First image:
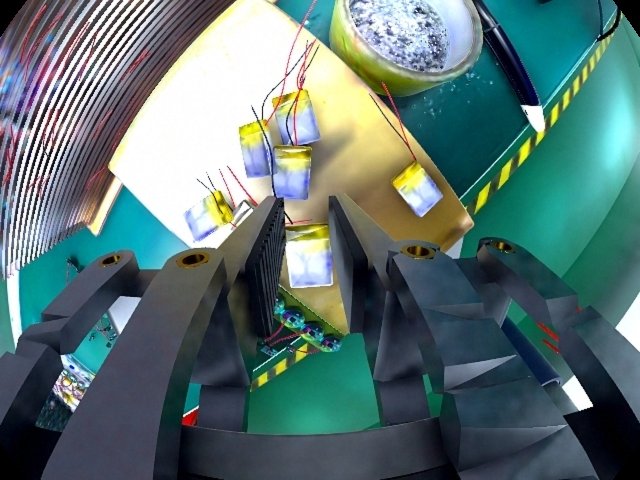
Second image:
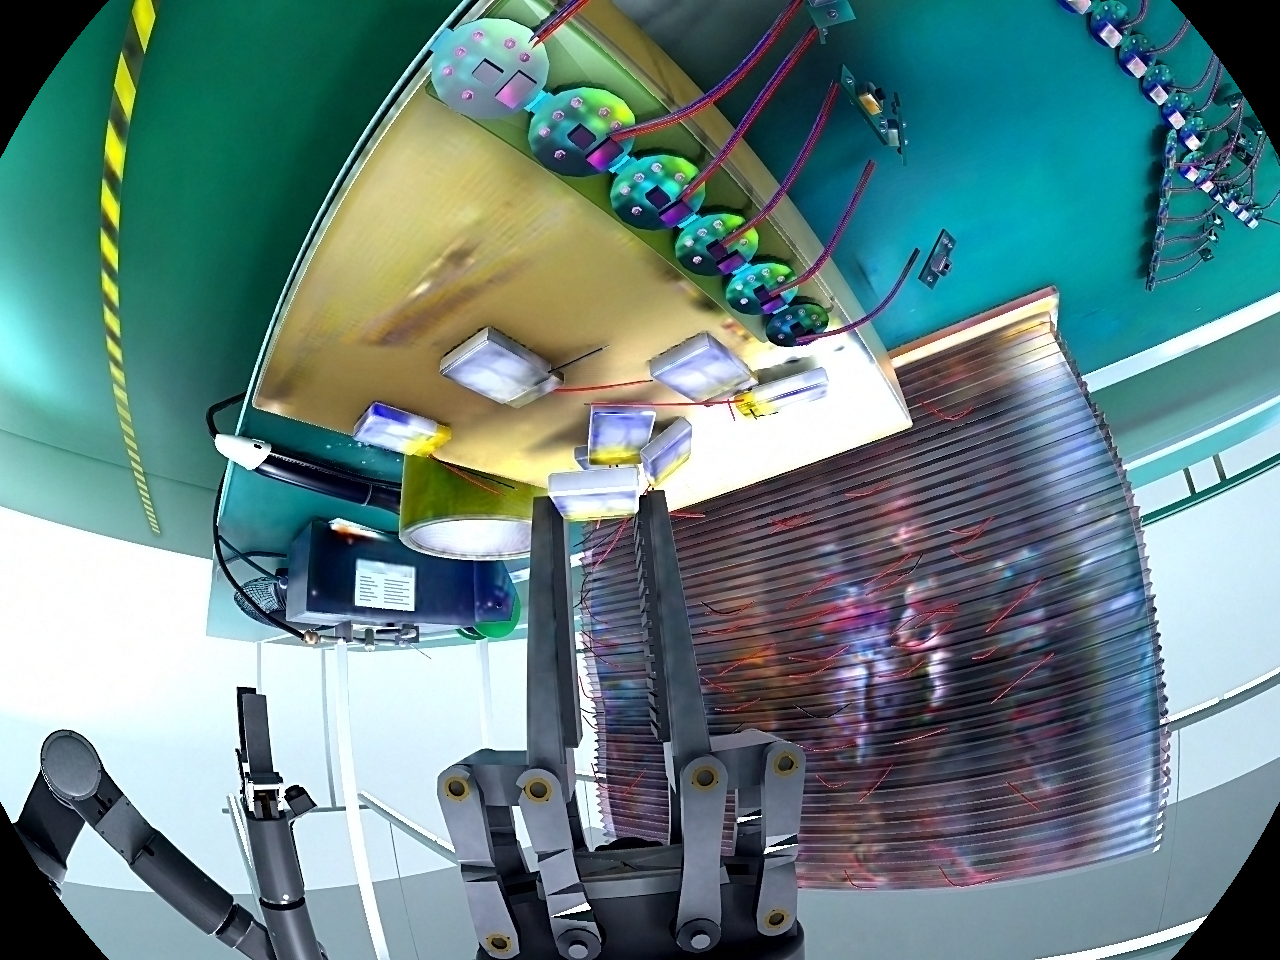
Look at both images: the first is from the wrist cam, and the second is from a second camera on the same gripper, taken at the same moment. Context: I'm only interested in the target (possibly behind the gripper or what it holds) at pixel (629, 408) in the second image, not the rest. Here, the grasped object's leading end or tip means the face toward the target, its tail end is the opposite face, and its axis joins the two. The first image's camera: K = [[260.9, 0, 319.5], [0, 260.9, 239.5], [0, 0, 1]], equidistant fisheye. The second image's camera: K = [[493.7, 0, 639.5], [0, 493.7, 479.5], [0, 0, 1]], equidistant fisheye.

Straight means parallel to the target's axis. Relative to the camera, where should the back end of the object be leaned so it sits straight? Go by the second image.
Toward the camera
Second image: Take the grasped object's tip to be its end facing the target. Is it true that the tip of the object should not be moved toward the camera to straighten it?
Yes
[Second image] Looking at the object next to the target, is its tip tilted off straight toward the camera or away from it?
Its tip is tilted off toward the camera.
